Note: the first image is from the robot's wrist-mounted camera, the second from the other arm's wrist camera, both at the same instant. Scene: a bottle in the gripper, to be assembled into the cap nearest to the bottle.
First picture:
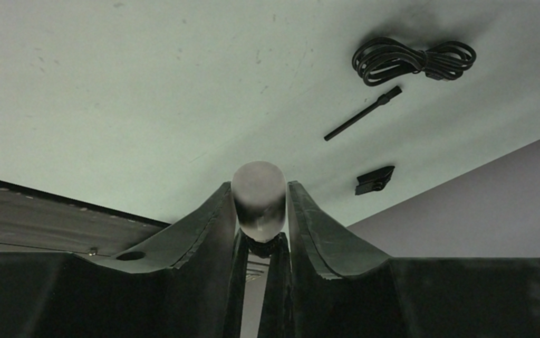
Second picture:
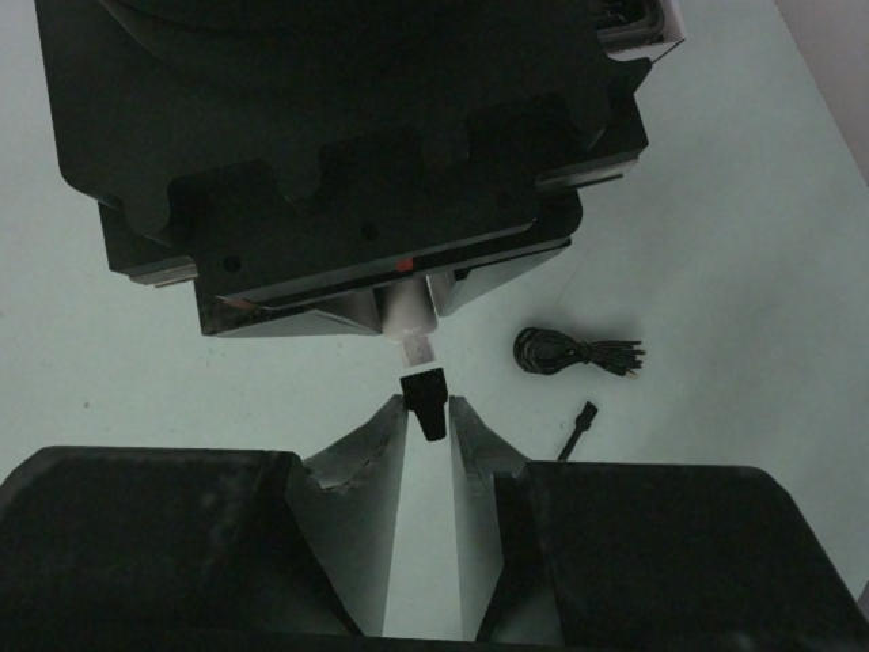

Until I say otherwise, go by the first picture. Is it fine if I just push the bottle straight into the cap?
Yes. It's lined up and straight, so guide it straight in.

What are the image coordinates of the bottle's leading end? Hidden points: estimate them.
[263, 230]

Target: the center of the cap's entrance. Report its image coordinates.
[262, 232]

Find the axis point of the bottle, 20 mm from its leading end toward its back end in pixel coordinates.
[261, 209]

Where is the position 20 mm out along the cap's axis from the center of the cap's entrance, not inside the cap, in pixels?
[261, 211]

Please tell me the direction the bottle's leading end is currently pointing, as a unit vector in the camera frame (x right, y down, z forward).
[0.03, 0.58, 0.81]

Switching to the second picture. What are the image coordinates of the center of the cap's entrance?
[420, 372]

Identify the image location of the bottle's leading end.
[420, 364]

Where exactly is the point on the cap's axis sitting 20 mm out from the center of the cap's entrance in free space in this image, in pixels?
[407, 318]

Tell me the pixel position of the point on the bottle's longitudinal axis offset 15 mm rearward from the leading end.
[409, 324]

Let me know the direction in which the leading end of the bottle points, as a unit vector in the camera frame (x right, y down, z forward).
[0.25, 0.96, -0.09]

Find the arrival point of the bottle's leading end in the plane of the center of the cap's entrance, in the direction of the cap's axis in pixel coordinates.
[422, 372]

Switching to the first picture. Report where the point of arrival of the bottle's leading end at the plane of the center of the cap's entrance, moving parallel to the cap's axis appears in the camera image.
[263, 233]

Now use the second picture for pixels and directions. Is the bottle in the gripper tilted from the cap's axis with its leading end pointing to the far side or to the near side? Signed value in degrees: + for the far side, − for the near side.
0
